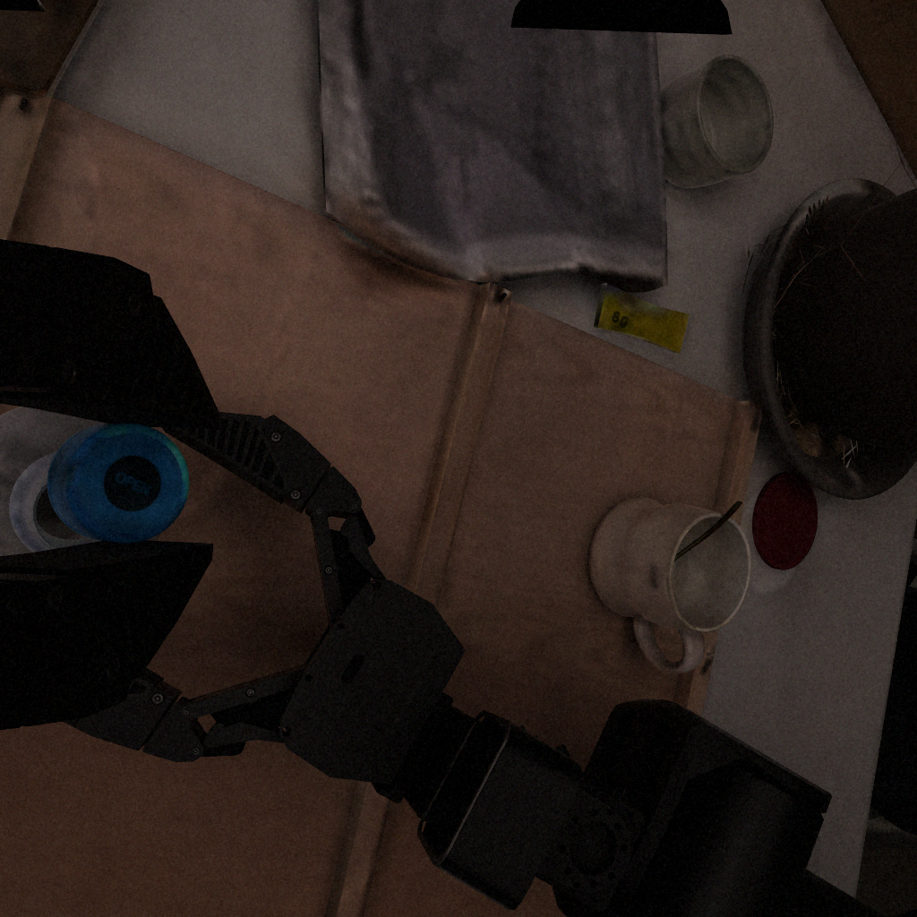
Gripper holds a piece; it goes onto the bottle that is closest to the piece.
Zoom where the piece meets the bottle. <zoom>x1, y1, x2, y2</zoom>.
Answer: <zoom>0, 370, 260, 630</zoom>
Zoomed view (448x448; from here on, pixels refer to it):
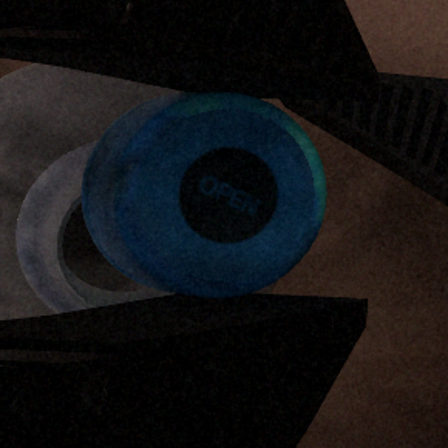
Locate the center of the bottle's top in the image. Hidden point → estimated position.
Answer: (139, 244)
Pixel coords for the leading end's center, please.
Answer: (190, 192)
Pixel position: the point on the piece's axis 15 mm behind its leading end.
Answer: (224, 194)
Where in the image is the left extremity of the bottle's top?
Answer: (48, 249)
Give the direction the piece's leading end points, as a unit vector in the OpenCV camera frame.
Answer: [-0.67, 0.00, 0.74]
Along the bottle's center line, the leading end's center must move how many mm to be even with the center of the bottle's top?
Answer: Can't tell exactly when looking along the axis: about 0 to 25 mm. A look from the side would help.
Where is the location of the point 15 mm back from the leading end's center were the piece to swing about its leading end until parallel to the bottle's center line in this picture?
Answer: (204, 199)
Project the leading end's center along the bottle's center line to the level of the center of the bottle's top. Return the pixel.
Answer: (181, 188)
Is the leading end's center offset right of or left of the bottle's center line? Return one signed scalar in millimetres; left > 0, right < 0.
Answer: -6.3
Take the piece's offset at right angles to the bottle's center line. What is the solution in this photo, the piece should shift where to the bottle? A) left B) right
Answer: A
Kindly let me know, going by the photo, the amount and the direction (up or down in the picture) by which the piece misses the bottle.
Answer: Up, 8.7 mm
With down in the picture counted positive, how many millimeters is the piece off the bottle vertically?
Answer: -8.7 mm
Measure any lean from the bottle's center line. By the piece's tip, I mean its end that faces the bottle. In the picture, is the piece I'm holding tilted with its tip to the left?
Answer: Yes
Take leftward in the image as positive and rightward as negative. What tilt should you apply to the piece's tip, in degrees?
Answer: -11°
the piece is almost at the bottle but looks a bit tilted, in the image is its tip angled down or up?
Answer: its tip is angled down.
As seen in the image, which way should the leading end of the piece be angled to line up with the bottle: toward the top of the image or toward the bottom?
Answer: top
